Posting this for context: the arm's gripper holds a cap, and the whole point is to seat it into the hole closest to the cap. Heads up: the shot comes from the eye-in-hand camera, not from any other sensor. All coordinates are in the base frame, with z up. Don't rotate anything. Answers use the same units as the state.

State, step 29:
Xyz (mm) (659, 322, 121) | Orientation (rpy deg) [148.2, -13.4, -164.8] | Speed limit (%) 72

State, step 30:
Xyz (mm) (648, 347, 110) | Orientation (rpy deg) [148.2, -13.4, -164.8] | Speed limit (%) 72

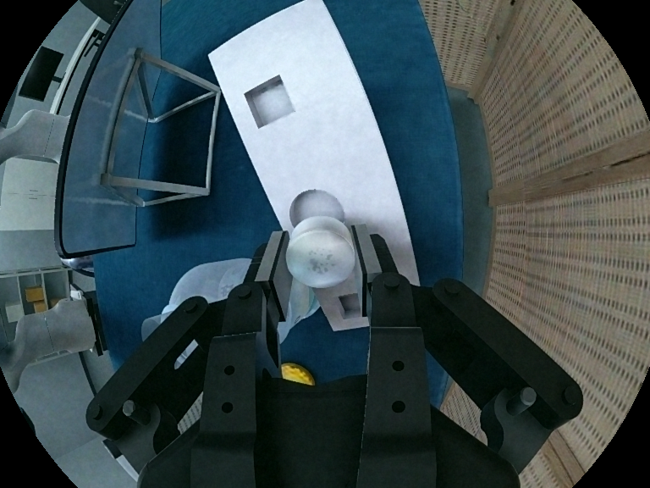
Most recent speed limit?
72%
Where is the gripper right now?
(648, 347, 110)
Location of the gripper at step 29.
(659, 322, 121)
